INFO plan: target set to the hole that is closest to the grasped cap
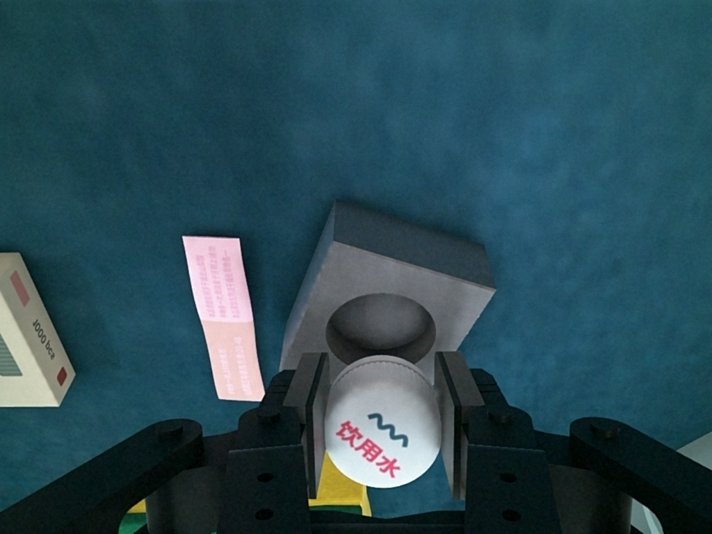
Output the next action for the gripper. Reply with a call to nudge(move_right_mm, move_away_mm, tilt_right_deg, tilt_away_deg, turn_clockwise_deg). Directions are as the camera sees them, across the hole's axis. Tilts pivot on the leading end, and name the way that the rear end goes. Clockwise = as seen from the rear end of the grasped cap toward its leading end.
nudge(0.3, -10.3, 0, 26, 0)
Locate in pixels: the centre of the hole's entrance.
[380, 335]
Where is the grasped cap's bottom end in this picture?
[382, 407]
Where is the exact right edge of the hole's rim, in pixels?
[436, 333]
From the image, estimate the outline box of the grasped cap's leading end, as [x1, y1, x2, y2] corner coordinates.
[327, 355, 436, 456]
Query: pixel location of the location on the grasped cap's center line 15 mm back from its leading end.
[382, 433]
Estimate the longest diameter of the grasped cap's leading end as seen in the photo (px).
110 px
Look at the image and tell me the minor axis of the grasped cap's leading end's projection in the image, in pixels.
101 px
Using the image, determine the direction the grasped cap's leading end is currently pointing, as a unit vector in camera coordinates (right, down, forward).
[0.04, -0.21, 0.98]
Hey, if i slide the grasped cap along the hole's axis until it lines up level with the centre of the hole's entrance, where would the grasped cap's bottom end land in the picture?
[380, 359]
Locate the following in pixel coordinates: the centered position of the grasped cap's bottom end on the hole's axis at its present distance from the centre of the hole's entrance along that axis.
[382, 382]
